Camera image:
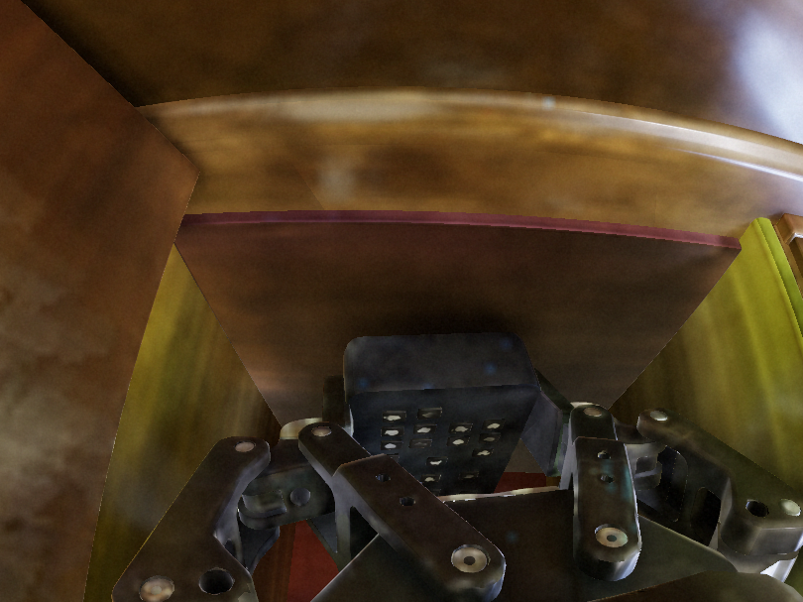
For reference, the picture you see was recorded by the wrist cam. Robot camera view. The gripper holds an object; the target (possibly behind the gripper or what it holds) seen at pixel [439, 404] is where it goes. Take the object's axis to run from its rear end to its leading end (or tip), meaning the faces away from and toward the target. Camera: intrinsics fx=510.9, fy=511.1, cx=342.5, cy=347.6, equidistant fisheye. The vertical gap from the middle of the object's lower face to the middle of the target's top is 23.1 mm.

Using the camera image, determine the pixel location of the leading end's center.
[415, 446]
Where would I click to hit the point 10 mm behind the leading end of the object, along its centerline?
[418, 467]
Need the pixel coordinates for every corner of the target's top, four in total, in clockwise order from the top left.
[161, 225], [745, 248], [545, 473], [303, 463]
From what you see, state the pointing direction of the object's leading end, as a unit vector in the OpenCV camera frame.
[-0.04, -0.73, 0.68]
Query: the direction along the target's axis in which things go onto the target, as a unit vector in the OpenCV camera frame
[0.09, -0.88, 0.46]
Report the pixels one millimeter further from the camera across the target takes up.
0.8
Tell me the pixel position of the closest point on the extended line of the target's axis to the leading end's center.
[438, 454]
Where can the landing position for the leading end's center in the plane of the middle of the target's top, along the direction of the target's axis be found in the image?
[417, 394]
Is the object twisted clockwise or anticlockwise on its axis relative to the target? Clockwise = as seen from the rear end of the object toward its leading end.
clockwise
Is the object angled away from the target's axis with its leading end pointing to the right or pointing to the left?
left
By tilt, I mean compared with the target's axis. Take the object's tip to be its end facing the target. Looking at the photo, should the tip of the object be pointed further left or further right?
It should be pointed further right.
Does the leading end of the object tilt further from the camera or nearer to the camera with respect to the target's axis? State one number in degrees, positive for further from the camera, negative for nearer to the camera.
+14.2
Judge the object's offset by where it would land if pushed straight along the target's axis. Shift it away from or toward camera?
Away
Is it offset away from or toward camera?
Toward
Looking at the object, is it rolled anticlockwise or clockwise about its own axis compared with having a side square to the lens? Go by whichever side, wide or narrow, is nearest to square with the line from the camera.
clockwise
